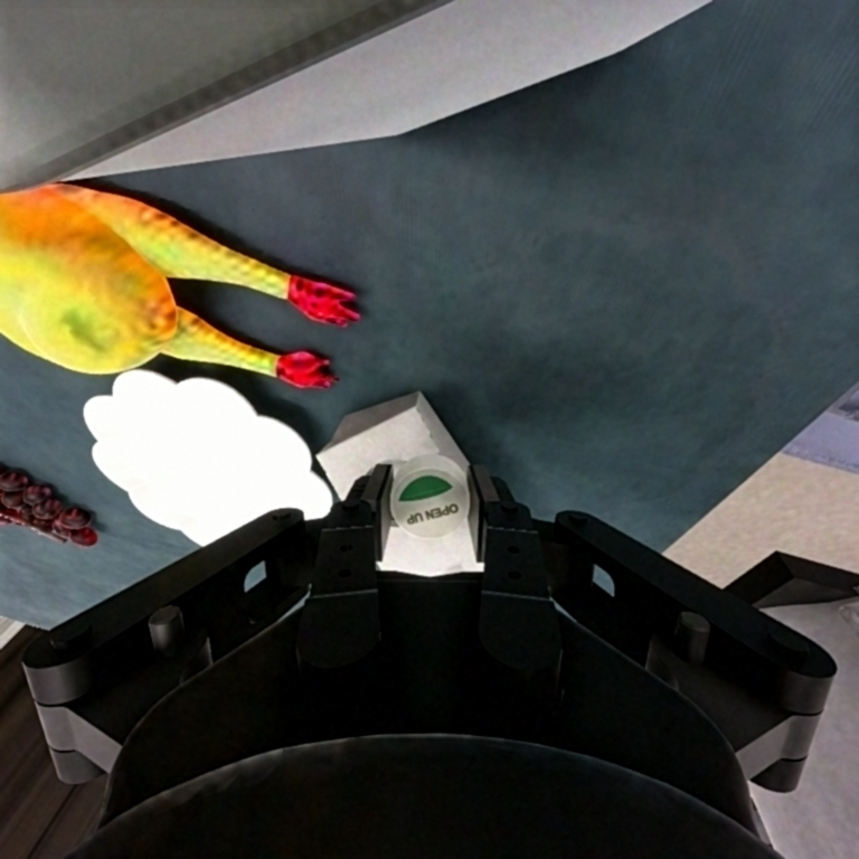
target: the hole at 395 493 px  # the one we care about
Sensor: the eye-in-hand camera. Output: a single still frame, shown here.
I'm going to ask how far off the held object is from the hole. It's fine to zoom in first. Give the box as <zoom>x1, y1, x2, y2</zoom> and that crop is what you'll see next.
<zoom>340, 390, 560, 610</zoom>
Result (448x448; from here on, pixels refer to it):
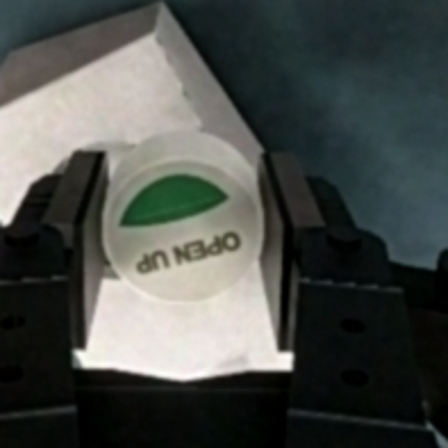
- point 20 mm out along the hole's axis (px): [106, 243]
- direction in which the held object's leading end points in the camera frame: [0.00, -0.26, 0.96]
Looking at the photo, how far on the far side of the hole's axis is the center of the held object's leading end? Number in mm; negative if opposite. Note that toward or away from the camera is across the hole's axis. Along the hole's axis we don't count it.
-17.2
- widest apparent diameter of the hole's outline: 146 px
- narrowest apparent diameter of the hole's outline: 138 px
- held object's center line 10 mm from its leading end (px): [183, 224]
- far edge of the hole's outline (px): [106, 279]
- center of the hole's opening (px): [112, 211]
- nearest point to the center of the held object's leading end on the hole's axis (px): [99, 273]
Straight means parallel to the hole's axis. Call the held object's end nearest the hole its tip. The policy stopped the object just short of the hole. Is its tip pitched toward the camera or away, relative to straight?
Its tip is pitched toward the camera.
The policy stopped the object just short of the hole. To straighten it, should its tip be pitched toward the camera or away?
Its tip should be pitched away from the camera.
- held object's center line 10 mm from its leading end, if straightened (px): [183, 220]
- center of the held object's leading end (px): [183, 202]
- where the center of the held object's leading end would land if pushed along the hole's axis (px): [181, 153]
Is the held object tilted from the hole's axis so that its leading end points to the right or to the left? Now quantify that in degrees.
0.2° right
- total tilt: 4.3°
